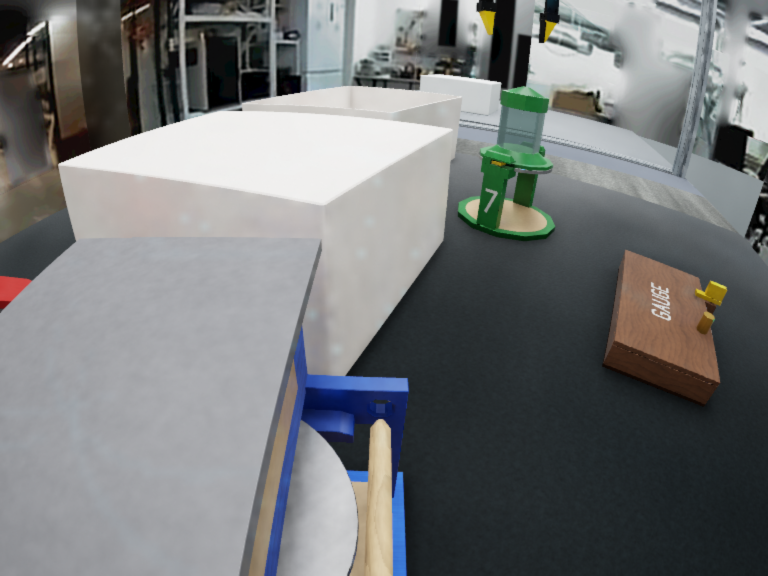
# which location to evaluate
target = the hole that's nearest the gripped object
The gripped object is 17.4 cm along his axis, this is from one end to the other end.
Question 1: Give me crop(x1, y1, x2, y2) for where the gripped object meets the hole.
crop(310, 370, 450, 510)
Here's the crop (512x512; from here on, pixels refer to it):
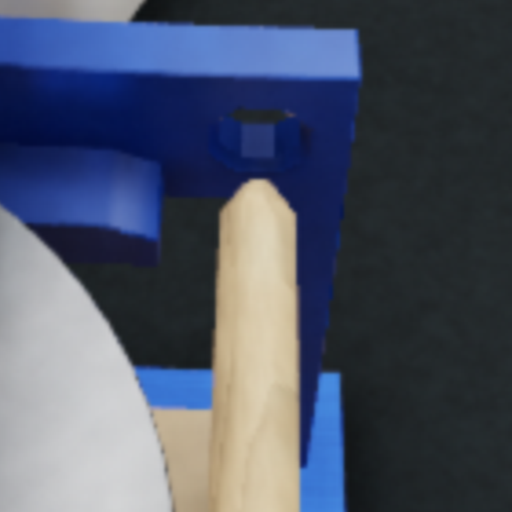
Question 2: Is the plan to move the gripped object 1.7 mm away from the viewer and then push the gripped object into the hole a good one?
Not yet. Swing the gripped object's back end 12 degrees away from the viewer, pivoting on its leading end. Then make that move, and push it straight in.
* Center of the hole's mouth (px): (259, 140)
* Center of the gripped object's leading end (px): (258, 189)
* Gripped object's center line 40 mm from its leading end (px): (253, 470)
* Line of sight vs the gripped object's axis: 41 degrees
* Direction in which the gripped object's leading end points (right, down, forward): [0.00, -0.37, 0.93]
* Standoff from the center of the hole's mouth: 8.3 mm
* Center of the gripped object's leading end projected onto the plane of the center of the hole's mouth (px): (258, 131)
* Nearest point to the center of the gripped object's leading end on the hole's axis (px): (259, 198)
